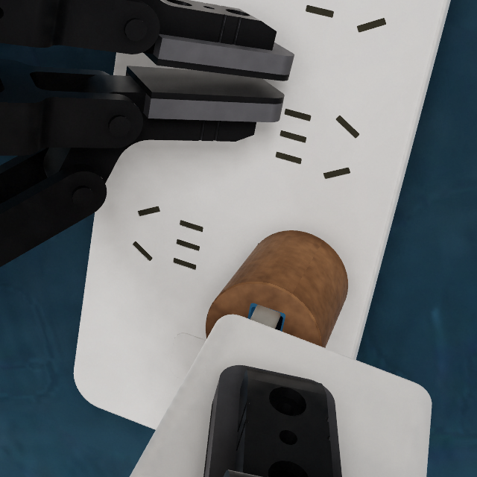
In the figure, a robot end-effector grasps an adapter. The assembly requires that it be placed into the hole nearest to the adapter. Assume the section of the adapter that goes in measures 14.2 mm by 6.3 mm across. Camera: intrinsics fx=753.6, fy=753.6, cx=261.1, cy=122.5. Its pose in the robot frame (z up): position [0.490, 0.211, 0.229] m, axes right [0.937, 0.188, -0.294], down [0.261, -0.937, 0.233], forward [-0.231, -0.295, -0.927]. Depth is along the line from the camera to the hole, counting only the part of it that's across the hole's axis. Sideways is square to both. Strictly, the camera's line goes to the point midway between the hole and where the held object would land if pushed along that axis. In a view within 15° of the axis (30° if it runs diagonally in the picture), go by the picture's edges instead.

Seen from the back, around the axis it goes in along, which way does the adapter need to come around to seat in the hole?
Counterclockwise

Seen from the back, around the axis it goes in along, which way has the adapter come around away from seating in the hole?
Clockwise
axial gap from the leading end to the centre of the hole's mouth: 3.2 mm
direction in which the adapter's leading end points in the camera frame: [0.26, -0.31, 0.91]
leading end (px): (262, 330)

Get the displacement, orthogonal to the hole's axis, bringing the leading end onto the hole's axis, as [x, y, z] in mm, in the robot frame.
[-0.4, -4.4, 0.0]

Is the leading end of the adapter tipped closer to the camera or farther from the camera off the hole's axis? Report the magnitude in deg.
closer, 3°

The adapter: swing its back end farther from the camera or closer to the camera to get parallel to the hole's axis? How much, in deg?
closer, 3°
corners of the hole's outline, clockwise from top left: (252, 306), (283, 316), (271, 371), (240, 360)

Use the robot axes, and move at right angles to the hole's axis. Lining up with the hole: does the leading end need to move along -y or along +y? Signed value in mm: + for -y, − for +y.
4.4

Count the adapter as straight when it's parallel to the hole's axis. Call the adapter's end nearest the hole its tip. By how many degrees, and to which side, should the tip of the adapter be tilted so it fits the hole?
4° to the right

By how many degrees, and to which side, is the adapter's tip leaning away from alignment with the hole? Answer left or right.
4 degrees, left

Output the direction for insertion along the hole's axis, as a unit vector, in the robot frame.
[0.00, 0.00, -1.00]
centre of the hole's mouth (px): (261, 339)

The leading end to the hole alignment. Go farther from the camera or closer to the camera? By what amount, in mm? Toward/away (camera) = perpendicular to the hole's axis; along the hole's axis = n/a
farther, 4.4 mm
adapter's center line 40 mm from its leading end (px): (211, 444)

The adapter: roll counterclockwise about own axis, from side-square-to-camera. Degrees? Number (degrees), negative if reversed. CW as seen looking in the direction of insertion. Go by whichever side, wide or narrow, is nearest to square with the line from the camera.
6
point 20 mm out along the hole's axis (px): (236, 382)
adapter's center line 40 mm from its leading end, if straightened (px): (203, 428)
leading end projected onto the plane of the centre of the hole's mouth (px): (266, 324)

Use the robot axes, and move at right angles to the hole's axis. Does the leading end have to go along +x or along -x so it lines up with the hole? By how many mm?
-x, 0.4 mm
